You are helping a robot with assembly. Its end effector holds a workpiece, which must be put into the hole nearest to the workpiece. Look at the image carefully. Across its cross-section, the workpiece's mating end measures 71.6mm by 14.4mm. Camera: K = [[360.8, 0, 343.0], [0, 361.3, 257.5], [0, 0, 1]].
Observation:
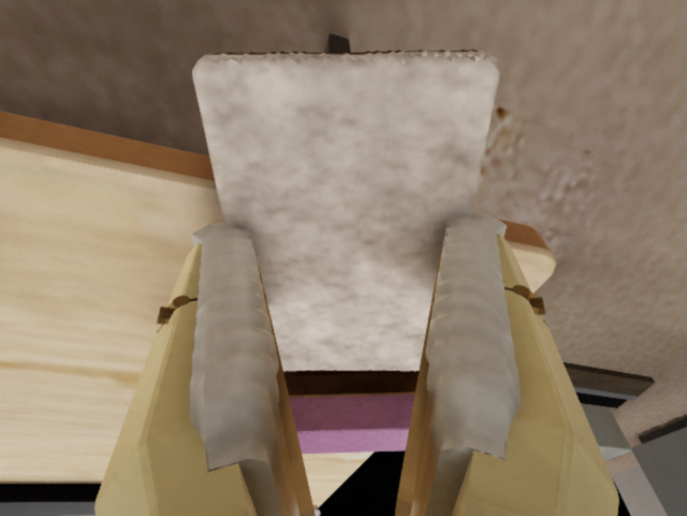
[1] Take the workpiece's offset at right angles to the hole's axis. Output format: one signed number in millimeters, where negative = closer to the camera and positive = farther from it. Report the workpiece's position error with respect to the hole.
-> 2.9

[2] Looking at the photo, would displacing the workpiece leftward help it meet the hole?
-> Yes

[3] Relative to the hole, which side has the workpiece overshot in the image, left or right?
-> Right

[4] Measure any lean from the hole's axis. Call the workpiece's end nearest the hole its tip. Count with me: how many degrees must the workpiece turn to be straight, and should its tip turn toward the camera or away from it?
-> 12 degrees, away from the camera.

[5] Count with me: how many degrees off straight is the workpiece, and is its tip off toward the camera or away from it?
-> 12 degrees, toward the camera.
